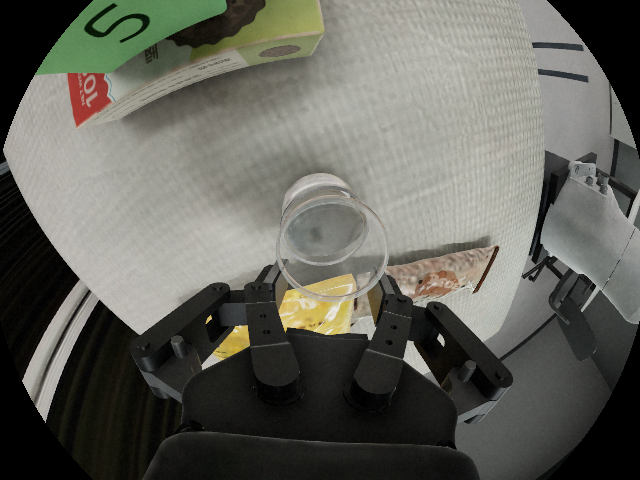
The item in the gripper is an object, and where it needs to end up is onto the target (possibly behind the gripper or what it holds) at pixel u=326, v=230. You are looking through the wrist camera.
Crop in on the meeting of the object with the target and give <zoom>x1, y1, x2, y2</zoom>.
<zoom>240, 100, 440, 300</zoom>
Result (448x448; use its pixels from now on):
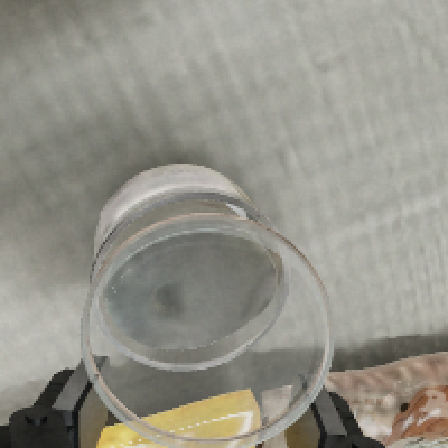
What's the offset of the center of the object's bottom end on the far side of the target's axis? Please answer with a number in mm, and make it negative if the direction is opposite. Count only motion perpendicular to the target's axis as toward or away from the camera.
0.8
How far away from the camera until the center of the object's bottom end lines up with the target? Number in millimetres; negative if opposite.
-0.8
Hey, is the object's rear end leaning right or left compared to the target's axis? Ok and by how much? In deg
Left, 8°
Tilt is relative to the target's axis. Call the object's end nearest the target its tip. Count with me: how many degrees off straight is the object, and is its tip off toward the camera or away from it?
15 degrees, away from the camera.
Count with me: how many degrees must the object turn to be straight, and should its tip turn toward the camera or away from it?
15 degrees, toward the camera.
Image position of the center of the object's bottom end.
(207,337)
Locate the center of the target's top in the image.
(193,291)
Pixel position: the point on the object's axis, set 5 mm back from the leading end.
(207,346)
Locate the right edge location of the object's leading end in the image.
(329,304)
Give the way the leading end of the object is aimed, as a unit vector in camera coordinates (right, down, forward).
[0.07, -0.36, 0.93]
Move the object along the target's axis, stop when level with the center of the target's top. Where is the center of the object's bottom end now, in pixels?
(193,293)
